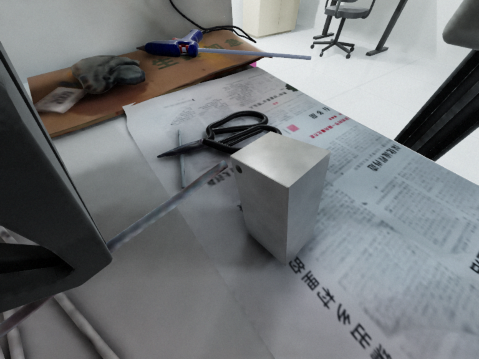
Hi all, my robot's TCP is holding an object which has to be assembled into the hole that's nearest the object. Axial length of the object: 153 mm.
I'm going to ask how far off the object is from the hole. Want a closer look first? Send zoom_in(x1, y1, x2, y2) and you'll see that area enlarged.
zoom_in(170, 110, 270, 210)
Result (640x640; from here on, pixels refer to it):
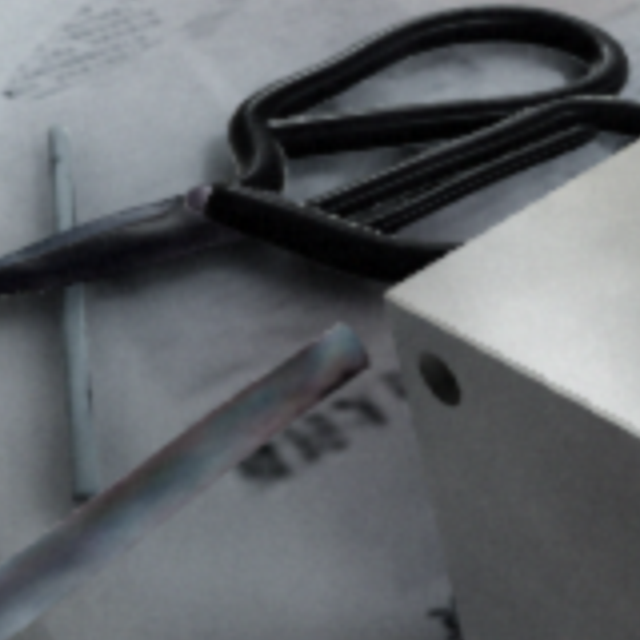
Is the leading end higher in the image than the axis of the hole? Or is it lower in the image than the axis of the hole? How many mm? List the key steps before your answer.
Leading end at (354, 344), hole at (439, 379)
Gap along the axis ≈ 5.7 mm
Pushed straight in, it lands at (404, 314)
Its miss has a component of 74.0 px up in the image
Scale that way ≈ 10.97 px/mm
Offset = 74.0 / 10.97 = 6.7 mm
=> higher, 6.7 mm
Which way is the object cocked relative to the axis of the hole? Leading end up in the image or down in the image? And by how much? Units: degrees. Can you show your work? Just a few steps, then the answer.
Leading end at (354, 344)
30 mm back along its center line: (68, 557)
If it were straight, that would be at (51, 531)
The difference has a component of 30.2 px down in the image
At about 12.84 px/mm, that's 30.2 / 12.84 = 2.4 mm
Its tail end leans asin(2.4 / 30) = 5° that way, so its leading end points up in the image
=> up, 5°
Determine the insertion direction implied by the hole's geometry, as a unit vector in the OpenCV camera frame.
[0.75, -0.52, 0.41]
